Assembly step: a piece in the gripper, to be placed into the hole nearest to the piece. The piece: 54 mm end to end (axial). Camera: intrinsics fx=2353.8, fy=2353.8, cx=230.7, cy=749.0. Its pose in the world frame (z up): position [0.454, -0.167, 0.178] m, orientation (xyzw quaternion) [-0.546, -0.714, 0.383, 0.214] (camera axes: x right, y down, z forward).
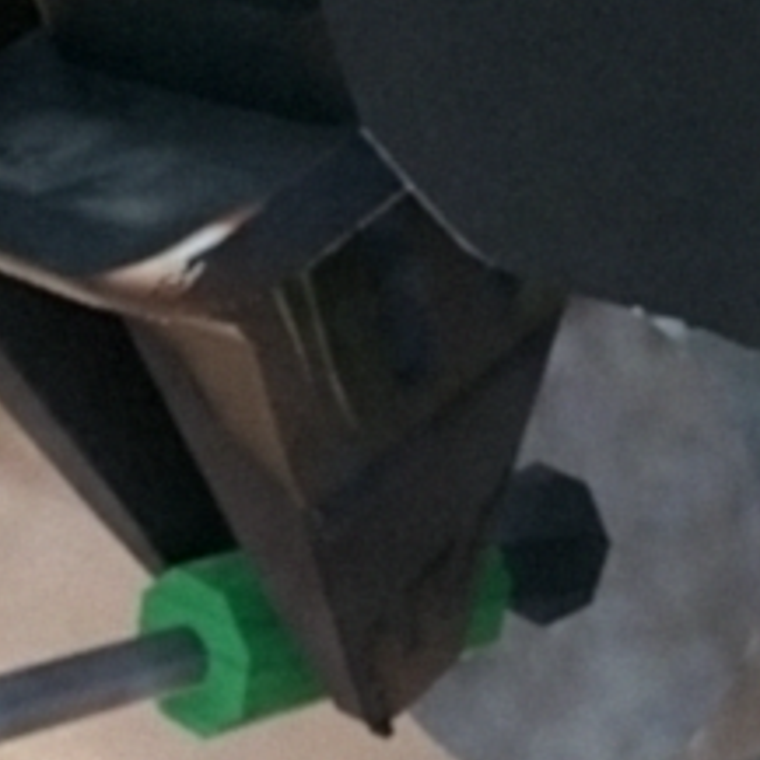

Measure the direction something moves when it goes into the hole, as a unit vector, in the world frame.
[-0.82, 0.40, -0.42]
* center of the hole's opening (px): (540, 544)
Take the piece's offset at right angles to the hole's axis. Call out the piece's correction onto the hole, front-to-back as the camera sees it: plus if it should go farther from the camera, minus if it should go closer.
+3 mm
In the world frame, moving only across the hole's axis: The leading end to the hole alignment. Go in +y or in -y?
-y
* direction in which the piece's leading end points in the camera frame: [0.73, -0.24, 0.64]
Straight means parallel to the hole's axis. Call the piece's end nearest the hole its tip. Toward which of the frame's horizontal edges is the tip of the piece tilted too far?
Toward the top edge
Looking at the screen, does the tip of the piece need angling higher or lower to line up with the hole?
Lower
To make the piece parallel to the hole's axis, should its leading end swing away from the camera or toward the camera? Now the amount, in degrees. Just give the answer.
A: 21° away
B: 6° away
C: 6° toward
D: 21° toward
B
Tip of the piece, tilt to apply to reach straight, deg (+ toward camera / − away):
-6°
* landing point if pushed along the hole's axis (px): (573, 564)
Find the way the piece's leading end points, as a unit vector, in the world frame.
[-0.84, 0.47, -0.29]
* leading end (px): (452, 580)
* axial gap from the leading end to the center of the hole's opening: 18 mm
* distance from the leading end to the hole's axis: 4 mm
